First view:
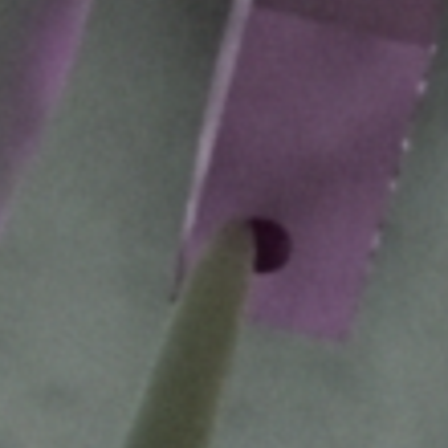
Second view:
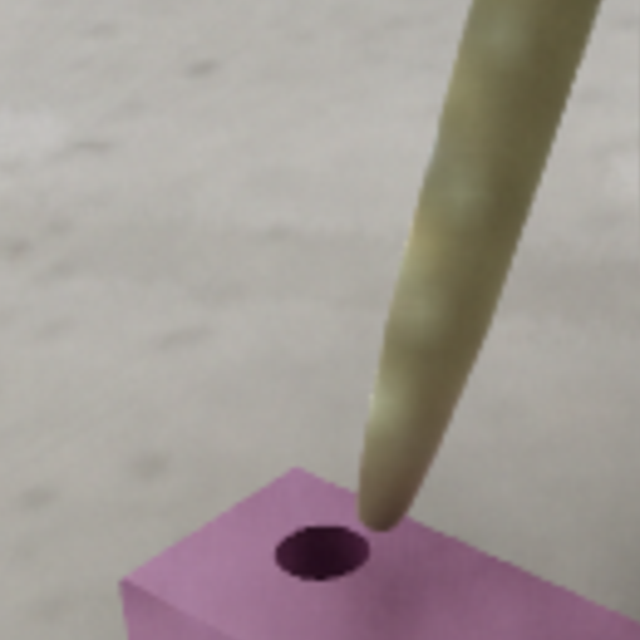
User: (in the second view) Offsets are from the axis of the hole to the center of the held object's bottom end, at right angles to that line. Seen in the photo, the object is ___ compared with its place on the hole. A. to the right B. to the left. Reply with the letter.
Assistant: A

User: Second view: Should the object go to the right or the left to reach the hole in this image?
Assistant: The left

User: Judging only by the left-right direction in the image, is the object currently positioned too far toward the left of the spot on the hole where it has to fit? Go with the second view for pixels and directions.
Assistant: No

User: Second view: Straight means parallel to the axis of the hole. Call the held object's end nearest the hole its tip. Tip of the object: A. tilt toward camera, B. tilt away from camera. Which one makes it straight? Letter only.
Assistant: A

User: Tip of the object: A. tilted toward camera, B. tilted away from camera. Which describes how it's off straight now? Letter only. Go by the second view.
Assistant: B

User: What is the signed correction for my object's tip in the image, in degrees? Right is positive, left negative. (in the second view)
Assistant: 15°

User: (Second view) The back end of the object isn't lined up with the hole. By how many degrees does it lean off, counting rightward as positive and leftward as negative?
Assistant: +15°

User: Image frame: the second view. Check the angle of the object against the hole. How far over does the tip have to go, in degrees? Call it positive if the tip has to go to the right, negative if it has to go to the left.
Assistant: +15°
